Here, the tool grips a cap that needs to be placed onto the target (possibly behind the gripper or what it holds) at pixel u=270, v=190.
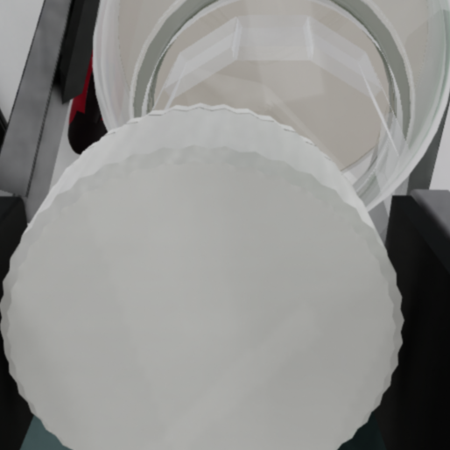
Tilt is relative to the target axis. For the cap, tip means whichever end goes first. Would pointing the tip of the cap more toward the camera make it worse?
No
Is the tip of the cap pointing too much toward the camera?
No
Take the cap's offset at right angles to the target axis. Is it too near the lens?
No
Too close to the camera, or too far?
Too far.
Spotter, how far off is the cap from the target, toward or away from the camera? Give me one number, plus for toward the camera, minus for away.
-8.0 mm
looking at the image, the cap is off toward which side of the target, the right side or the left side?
the left side
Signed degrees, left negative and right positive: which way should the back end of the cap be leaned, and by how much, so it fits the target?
-3°
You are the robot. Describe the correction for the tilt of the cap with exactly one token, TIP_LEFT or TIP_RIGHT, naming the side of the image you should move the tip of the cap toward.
TIP_RIGHT
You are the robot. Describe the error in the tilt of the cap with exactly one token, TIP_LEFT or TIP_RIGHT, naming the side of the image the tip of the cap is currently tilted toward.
TIP_LEFT
